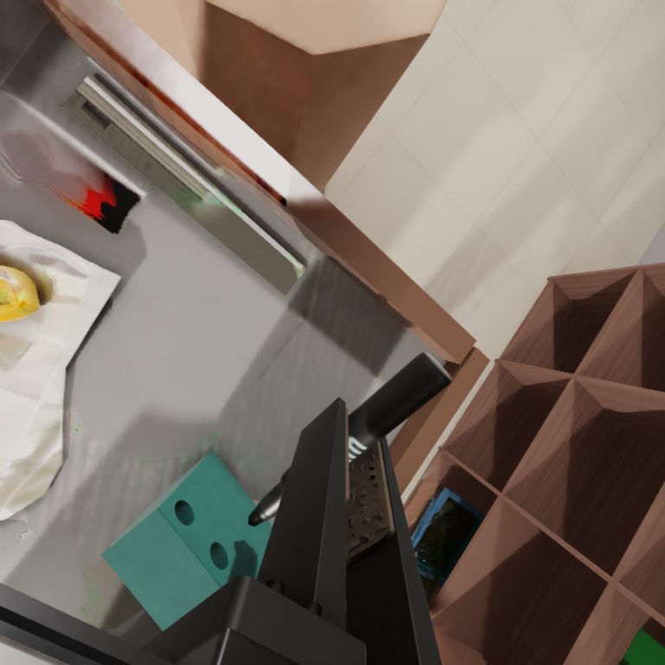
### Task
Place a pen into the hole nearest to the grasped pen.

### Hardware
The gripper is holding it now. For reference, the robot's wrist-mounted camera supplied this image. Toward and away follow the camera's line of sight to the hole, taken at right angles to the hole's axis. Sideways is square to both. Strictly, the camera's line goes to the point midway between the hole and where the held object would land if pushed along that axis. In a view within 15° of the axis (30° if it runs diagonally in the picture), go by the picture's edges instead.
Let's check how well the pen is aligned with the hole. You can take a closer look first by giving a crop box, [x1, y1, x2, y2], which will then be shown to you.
[180, 480, 310, 610]
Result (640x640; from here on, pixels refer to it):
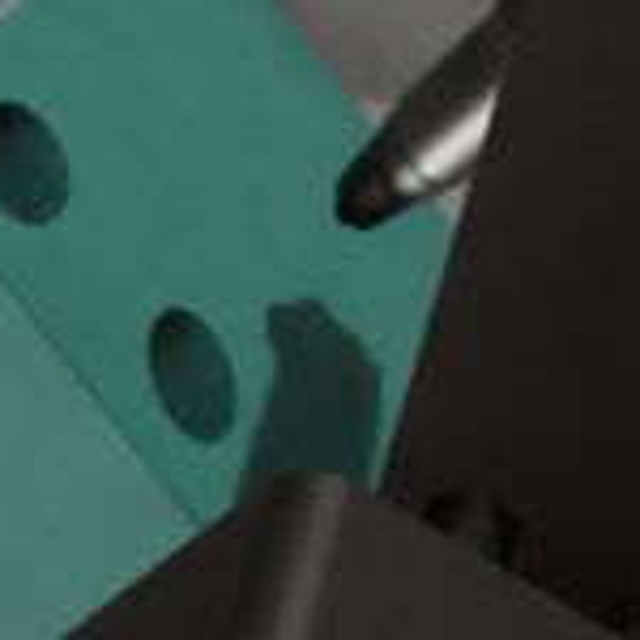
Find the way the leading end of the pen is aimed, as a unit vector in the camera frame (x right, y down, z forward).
[-0.67, 0.69, 0.28]
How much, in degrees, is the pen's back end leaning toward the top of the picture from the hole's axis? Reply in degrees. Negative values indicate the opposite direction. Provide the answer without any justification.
-1
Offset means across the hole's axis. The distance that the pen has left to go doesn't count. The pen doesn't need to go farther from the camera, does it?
No, it doesn't.
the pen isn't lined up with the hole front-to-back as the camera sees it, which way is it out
back, away from the camera
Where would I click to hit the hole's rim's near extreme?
(160, 403)
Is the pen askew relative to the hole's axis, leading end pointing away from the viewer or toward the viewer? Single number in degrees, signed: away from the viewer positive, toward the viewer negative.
25
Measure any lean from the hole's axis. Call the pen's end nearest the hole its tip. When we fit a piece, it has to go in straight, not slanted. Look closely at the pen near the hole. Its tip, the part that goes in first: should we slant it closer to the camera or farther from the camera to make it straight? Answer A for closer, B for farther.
A
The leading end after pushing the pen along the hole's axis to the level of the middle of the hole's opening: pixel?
(218, 321)
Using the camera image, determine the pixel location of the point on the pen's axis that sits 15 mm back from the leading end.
(428, 141)
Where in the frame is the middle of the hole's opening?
(193, 373)
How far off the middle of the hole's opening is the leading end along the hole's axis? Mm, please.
15 mm
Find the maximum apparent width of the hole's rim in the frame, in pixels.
142
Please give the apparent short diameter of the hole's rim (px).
79
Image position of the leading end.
(340, 214)
